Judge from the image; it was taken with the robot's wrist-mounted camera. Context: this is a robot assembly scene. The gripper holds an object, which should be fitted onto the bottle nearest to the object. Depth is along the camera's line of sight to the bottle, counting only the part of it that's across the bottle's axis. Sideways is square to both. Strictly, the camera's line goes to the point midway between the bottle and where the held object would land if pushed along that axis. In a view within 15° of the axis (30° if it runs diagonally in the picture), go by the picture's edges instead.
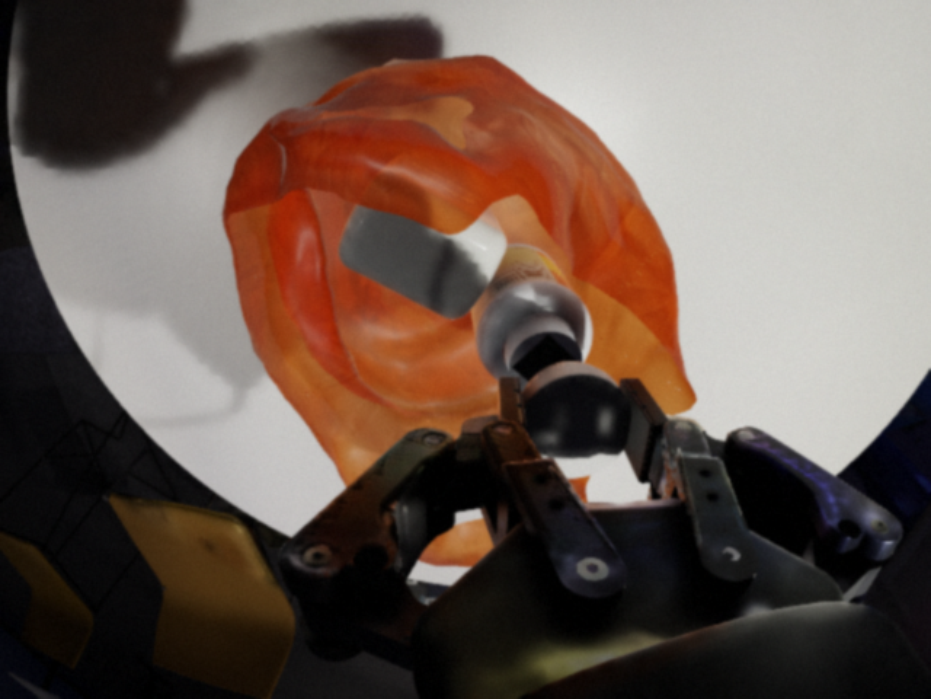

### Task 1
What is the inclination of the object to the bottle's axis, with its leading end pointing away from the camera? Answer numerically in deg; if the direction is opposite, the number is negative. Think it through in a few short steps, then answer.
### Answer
Leading end at [568, 408]
10 mm back along its center line: [572, 420]
If it were straight, that would be at [574, 425]
The difference has a component of 4.7 px nearer to the camera
At about 2.19 px/mm, that's 4.7 / 2.19 = 2.1 mm
Its back end leans asin(2.1 / 10) = 12° that way, so its leading end points further from the camera
=> 12
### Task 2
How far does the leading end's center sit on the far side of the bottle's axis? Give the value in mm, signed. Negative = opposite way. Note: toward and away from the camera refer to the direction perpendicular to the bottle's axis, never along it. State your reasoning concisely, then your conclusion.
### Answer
Leading end at [568, 408], bottle at [546, 365]
Gap along the axis ≈ 32.3 mm
Pushed straight on, it lands at [549, 363]
Its miss has a component of 0.2 px nearer to the camera
Scale that way ≈ 2.0 px/mm
Offset = 0.2 / 2.0 = 0.1 mm
=> -0.1
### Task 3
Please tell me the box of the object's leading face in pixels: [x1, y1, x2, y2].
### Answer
[519, 361, 616, 451]
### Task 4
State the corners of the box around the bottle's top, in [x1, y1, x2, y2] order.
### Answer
[508, 331, 582, 397]
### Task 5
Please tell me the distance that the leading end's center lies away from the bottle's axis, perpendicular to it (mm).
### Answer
1.7
